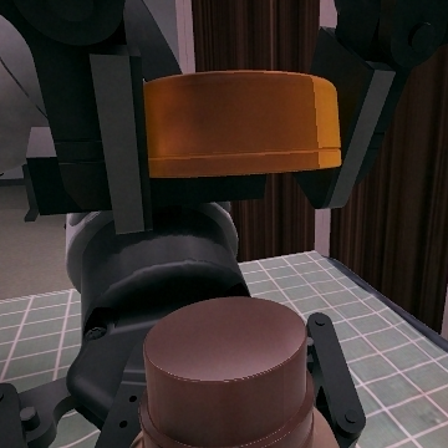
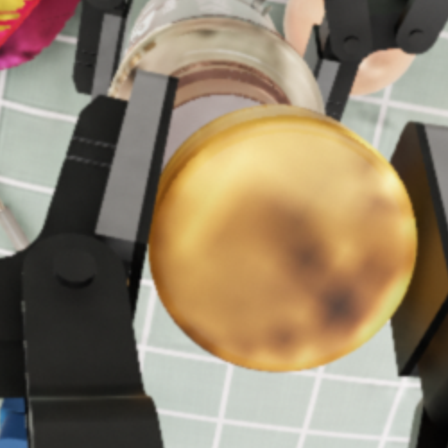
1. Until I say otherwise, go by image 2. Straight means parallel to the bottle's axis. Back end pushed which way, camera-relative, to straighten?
Away from the camera.

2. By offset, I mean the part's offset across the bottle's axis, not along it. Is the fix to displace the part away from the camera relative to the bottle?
Yes

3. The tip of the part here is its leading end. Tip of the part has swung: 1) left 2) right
1

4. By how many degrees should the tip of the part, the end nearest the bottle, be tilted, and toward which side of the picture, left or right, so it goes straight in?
2° to the right

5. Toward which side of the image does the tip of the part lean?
Left

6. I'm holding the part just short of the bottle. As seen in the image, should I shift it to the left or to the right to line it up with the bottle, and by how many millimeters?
To the left, 7.1 mm

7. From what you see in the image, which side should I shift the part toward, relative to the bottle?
The left

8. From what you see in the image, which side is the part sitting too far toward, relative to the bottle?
The right
